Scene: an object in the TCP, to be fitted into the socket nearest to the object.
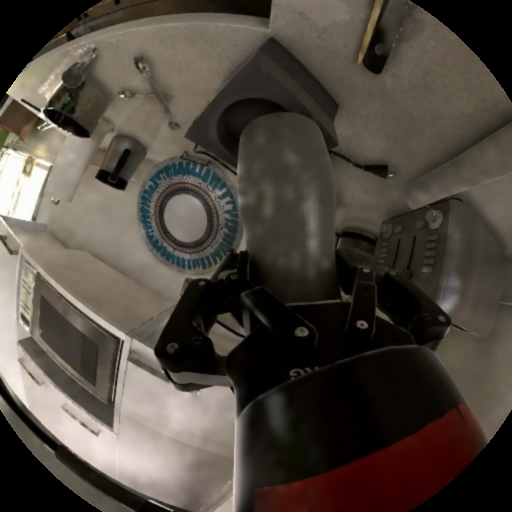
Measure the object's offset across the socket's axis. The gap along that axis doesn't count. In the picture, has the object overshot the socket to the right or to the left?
It has overshot to the right.

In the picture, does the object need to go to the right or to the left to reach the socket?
It needs to go to the left.

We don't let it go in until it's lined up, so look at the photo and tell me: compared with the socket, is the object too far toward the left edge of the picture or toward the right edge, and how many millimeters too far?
Toward the right edge, 24.8 mm

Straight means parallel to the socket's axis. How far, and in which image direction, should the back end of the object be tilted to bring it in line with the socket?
10° to the left

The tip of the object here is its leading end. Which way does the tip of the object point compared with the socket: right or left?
Left

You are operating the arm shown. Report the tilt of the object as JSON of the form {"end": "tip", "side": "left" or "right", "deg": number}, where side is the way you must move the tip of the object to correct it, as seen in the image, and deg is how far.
{"end": "tip", "side": "right", "deg": 10}

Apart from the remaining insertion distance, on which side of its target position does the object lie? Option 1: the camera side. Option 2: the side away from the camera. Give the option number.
1

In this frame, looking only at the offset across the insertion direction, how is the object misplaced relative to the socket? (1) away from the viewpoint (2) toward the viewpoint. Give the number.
2

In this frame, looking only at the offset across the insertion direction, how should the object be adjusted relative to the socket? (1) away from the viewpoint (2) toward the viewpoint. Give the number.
1

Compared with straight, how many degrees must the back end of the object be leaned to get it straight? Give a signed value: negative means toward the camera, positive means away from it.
-13°
